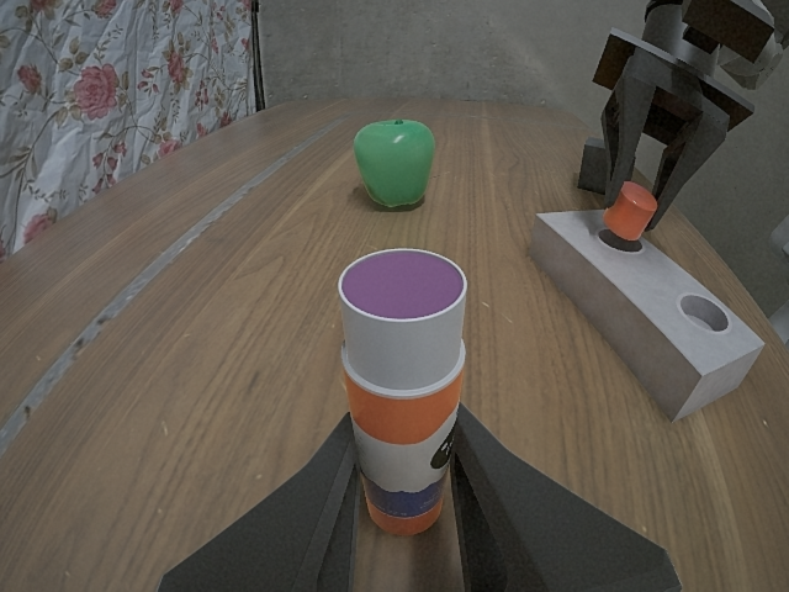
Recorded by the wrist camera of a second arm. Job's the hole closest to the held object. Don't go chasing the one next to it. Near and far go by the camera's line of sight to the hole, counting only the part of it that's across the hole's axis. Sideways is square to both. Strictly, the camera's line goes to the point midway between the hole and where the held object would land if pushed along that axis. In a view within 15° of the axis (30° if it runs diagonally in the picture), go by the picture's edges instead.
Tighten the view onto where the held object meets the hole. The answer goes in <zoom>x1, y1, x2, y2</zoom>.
<zoom>560, 160, 690, 290</zoom>
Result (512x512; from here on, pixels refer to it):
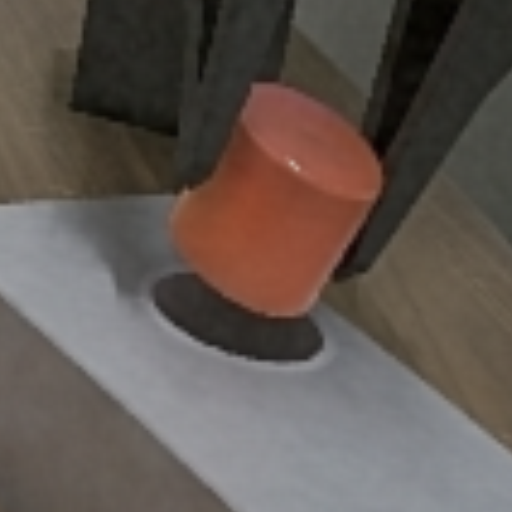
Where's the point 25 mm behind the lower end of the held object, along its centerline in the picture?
[313, 137]
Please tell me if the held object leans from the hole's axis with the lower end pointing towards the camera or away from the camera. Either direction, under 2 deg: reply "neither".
Away
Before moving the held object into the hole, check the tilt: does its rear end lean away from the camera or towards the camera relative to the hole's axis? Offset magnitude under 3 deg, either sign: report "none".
Towards
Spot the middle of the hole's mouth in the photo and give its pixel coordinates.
[238, 315]
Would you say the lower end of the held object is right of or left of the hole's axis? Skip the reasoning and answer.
Left
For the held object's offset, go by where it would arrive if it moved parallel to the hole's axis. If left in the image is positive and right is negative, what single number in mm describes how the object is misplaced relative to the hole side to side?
+2 mm
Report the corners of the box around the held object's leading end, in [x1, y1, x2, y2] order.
[169, 199, 312, 318]
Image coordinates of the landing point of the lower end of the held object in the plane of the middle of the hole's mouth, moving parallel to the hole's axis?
[227, 312]
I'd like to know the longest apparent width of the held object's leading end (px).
168 px
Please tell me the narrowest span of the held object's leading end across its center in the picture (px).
81 px
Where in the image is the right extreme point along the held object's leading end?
[312, 299]
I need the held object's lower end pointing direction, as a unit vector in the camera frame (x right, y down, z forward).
[-0.10, 0.61, 0.78]
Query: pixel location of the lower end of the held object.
[242, 256]
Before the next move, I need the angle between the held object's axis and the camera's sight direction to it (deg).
61 deg
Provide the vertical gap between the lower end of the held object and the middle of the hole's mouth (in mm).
10 mm
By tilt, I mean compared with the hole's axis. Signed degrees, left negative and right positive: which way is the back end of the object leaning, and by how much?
+15°
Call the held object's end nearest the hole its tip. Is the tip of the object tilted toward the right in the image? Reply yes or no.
no
